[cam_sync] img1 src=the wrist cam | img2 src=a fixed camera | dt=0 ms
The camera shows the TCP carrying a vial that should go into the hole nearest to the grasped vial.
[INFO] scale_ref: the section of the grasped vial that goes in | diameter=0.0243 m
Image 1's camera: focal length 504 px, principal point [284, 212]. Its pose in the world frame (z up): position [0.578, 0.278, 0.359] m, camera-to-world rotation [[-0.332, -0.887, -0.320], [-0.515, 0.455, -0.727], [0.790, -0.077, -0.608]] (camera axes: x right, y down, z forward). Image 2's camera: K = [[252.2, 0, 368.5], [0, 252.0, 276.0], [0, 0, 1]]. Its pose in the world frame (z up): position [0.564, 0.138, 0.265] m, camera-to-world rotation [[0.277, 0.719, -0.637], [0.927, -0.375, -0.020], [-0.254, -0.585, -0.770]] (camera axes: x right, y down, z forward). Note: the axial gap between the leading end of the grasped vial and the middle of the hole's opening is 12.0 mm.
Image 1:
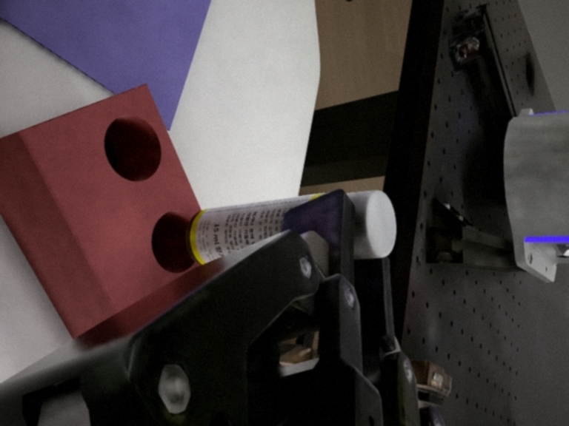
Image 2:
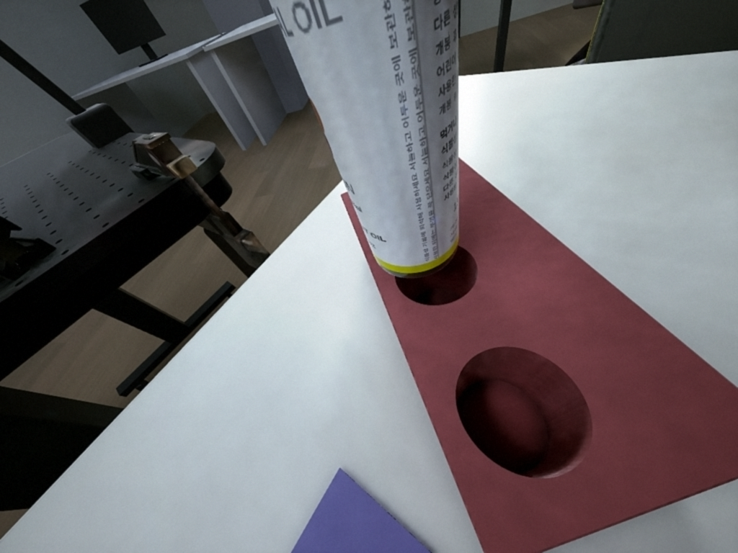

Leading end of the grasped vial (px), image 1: [206, 238]
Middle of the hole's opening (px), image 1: [177, 241]
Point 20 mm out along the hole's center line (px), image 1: [211, 239]
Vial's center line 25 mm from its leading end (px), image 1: [253, 235]
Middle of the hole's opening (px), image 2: [434, 270]
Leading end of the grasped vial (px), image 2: [414, 247]
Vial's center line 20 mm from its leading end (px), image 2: [404, 188]
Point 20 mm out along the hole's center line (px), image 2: [430, 224]
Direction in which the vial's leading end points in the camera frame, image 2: [0.26, 0.58, 0.77]
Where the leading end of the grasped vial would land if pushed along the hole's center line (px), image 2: [419, 272]
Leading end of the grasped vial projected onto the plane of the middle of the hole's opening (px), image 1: [186, 239]

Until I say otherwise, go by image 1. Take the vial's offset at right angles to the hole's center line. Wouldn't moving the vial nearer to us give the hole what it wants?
Yes

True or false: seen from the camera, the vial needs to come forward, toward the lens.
True

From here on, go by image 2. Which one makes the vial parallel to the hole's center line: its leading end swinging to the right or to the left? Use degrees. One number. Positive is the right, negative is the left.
0

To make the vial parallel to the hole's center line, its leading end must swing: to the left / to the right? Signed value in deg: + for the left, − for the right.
0
